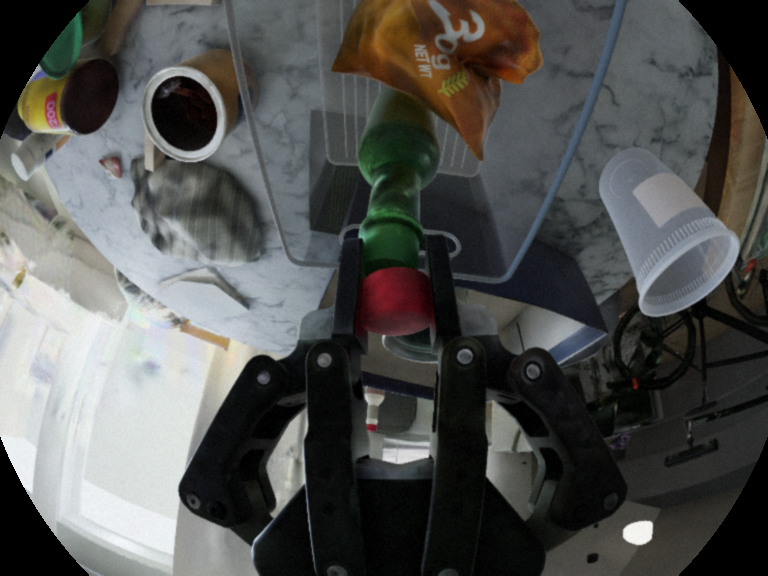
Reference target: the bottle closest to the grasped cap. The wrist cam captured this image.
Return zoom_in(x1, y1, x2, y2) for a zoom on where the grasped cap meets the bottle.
zoom_in(340, 220, 490, 370)
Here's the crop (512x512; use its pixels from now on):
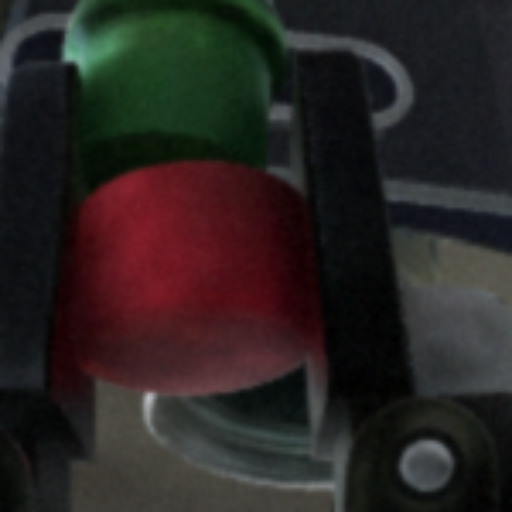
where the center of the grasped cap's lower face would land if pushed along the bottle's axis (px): x=193, y=199
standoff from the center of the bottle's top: 3 mm
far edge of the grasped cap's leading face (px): x=184, y=281
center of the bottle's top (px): x=162, y=198
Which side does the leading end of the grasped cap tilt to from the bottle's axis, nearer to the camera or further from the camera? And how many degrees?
5 deg nearer
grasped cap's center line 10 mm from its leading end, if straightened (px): x=185, y=312
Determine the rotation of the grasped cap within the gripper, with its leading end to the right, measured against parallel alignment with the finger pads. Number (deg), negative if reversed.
-1
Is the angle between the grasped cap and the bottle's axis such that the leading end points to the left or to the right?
left
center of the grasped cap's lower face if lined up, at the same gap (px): x=160, y=225
